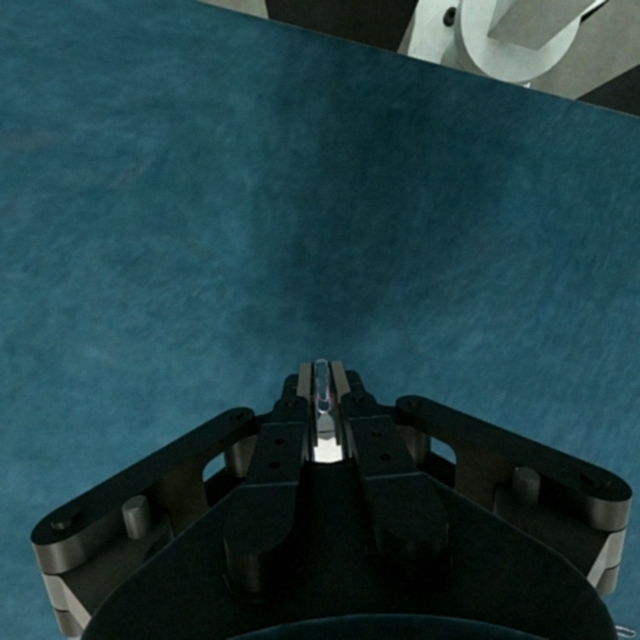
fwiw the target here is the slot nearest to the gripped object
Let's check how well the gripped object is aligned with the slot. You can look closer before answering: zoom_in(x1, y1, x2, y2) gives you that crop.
zoom_in(260, 340, 380, 460)
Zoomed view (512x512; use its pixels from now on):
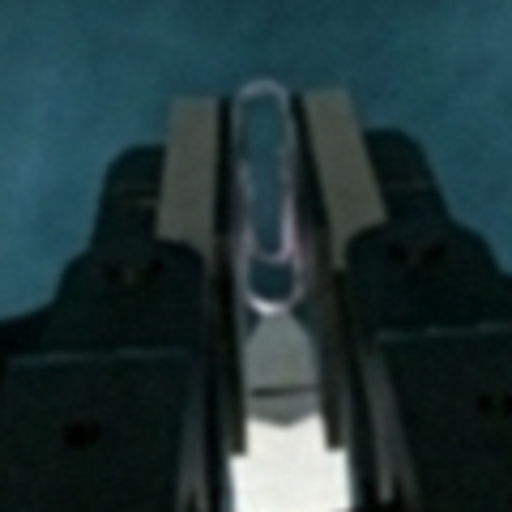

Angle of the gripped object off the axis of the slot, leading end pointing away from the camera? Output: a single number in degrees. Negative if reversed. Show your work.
If it were straight, the gripped object would be seen about 60° from end-on
It's seen about 60° from end-on
Its back end leans 60 - 60 = 0°
So: 0

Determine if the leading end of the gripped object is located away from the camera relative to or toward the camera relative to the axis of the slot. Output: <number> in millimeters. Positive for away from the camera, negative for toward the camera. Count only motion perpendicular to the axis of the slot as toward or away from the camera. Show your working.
Leading end at (273, 312), slot at (283, 391)
Gap along the axis ≈ 14.8 mm
Pushed straight in, it lands at (282, 423)
Its miss has a component of 31.8 px toward the camera
Scale that way ≈ 4.72 px/mm
Offset = 31.8 / 4.72 = 6.7 mm
So: -6.7

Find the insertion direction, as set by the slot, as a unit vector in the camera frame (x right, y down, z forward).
[0.08, 0.97, 0.23]

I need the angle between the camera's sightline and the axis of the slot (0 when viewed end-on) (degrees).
57°

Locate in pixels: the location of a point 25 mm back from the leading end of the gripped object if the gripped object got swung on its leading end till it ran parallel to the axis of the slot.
(256, 113)

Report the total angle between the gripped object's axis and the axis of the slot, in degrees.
1°
